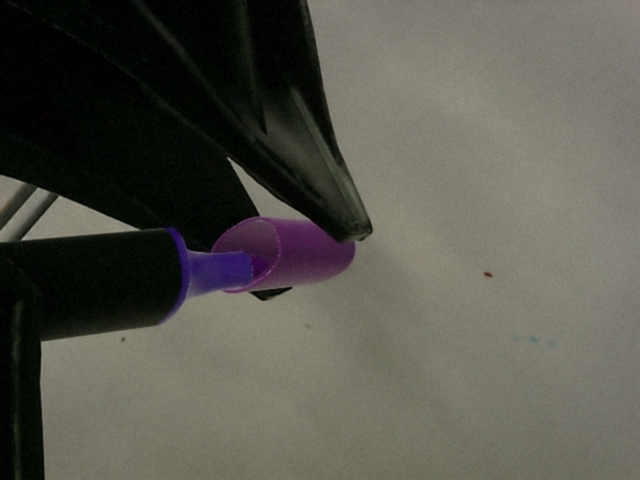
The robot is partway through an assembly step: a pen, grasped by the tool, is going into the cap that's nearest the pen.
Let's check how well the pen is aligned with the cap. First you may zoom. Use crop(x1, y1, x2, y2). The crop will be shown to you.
crop(150, 70, 440, 360)
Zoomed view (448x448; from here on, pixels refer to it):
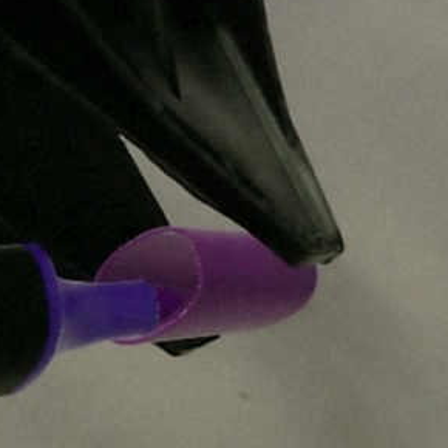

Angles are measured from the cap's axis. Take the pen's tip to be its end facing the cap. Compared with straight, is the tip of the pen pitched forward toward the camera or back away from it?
The tip is pitched forward toward the camera.

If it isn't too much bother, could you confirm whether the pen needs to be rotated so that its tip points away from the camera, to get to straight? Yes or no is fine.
Yes

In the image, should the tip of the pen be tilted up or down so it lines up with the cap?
down

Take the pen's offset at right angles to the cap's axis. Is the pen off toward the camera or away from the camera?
toward the camera

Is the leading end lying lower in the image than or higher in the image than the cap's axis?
Lower
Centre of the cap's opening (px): (143, 287)
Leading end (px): (183, 303)
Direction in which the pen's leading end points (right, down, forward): [0.78, -0.07, 0.62]
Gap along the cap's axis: 3.0 mm
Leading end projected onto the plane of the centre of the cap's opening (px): (197, 302)
